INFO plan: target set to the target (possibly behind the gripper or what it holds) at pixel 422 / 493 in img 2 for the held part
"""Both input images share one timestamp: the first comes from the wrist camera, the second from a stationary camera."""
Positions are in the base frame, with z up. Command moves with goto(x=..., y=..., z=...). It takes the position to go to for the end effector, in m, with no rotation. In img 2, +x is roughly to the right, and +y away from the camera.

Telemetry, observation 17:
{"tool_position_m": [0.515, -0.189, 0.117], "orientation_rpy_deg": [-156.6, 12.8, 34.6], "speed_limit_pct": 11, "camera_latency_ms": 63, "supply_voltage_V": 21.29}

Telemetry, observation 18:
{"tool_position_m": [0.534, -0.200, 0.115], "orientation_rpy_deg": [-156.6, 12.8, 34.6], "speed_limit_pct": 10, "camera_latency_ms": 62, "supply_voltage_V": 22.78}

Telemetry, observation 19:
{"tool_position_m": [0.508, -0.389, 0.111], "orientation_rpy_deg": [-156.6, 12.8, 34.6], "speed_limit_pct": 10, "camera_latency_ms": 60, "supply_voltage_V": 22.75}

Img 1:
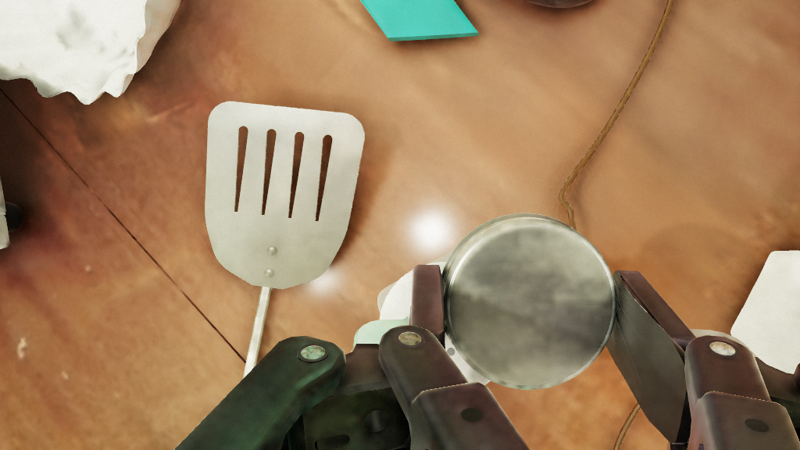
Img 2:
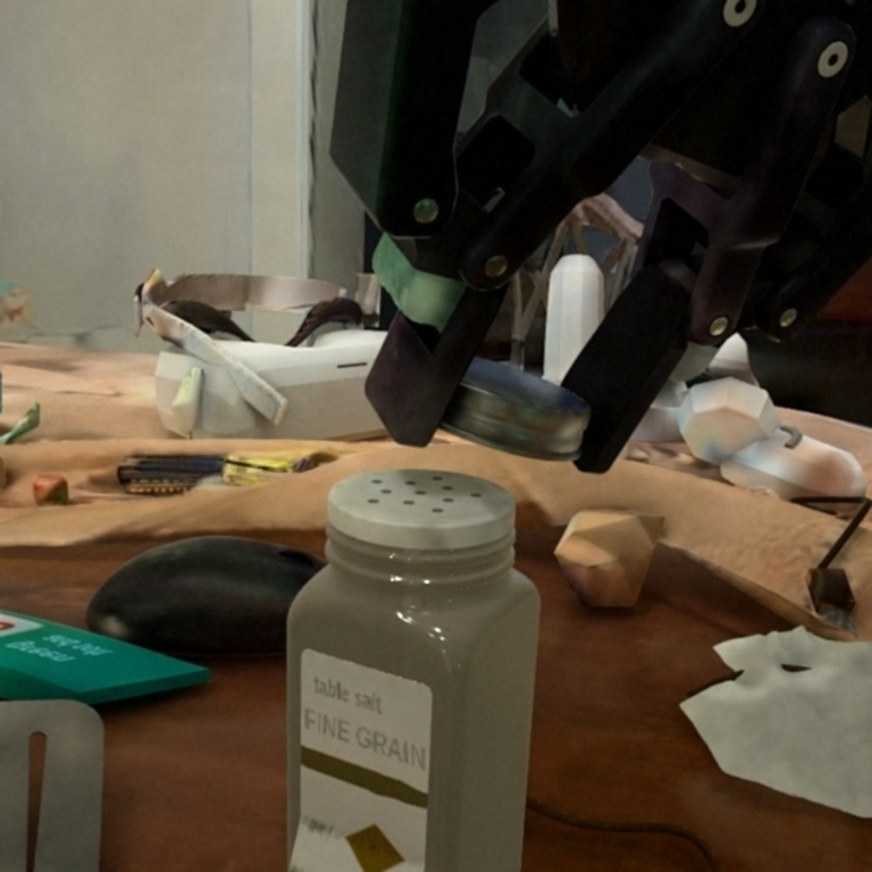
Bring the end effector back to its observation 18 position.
goto(x=0.534, y=-0.200, z=0.115)
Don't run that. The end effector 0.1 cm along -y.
goto(x=0.508, y=-0.390, z=0.111)
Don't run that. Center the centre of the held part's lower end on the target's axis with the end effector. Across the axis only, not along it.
goto(x=0.496, y=-0.411, z=0.111)
